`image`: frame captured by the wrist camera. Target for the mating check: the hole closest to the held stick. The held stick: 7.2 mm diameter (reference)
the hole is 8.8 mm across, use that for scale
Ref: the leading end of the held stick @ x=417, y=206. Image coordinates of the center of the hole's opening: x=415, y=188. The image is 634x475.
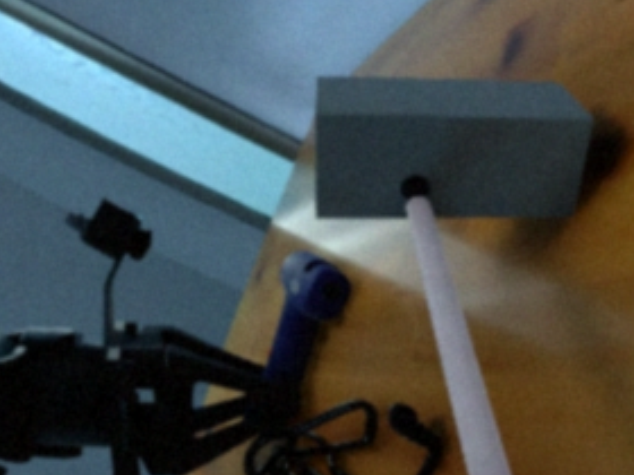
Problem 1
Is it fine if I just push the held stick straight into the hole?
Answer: No. Move the held stick 5.5 mm towards the camera. Then guide it straight in.
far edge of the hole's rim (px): x=418, y=201
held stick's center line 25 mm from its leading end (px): x=430, y=252
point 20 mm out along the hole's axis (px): x=424, y=224
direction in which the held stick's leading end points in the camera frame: [-0.13, -0.44, 0.89]
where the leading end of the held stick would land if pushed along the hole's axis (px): x=417, y=204
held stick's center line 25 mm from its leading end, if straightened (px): x=430, y=254
